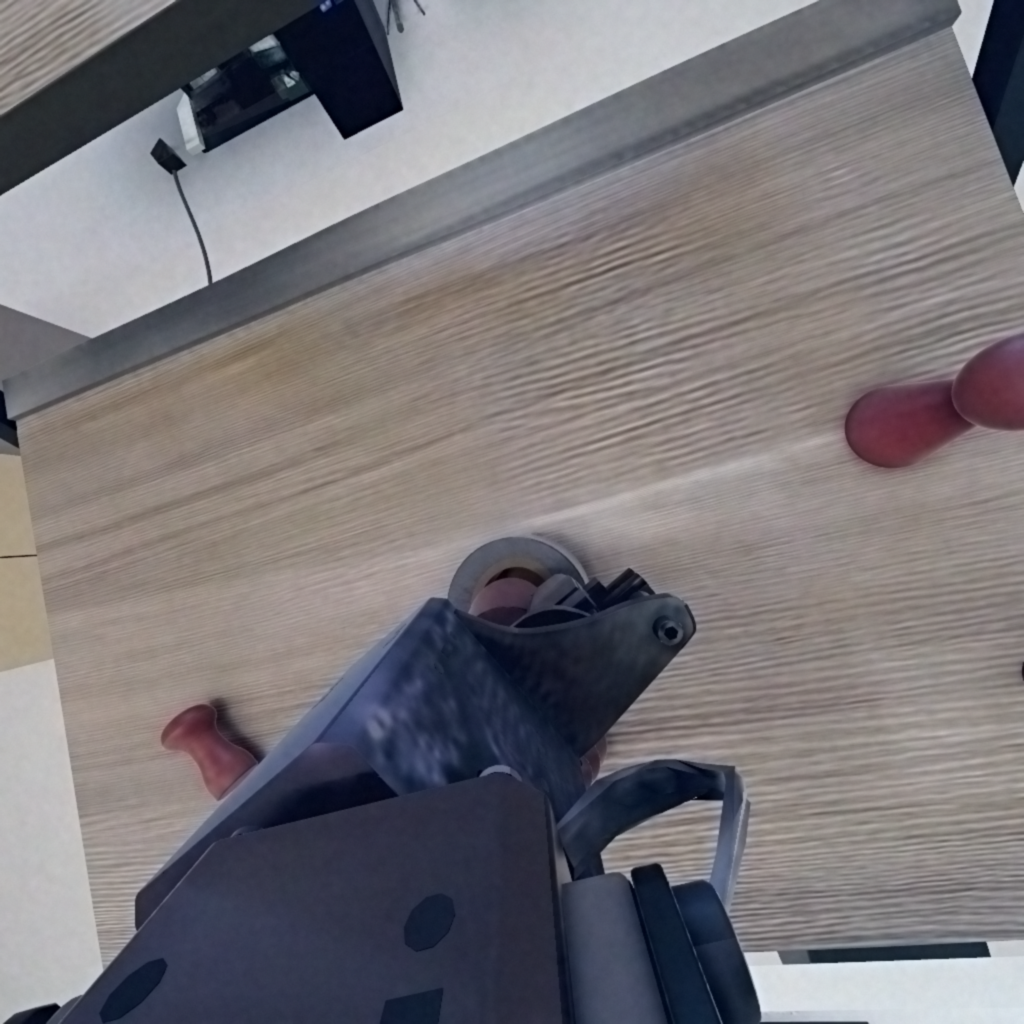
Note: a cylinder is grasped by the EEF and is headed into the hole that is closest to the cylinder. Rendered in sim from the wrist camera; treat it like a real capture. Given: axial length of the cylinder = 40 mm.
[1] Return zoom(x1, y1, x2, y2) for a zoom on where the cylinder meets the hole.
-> zoom(380, 520, 570, 710)
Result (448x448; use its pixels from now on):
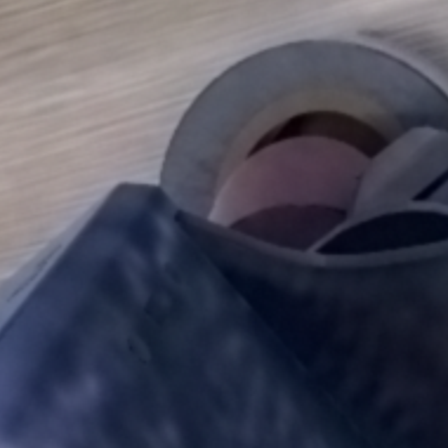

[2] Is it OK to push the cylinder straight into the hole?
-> Not yet. Tilt the cylinder's back end 10 degrees to the left and 5 degrees toward the top of the picture, pivoting on its leading end. Move the cylinder 2 mm toward the top of the picture. Then guide it straight in.

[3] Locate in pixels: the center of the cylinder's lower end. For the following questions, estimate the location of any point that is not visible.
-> [305, 245]

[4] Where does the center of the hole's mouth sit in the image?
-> [321, 214]

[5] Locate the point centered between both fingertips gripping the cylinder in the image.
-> [305, 290]

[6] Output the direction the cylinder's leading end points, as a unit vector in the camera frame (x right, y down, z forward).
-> [0.02, -0.06, 1.00]

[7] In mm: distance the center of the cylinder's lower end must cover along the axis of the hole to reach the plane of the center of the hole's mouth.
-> 15 mm

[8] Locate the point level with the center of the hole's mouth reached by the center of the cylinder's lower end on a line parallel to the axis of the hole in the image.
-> [321, 225]

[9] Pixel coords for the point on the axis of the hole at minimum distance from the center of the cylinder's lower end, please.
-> [305, 233]
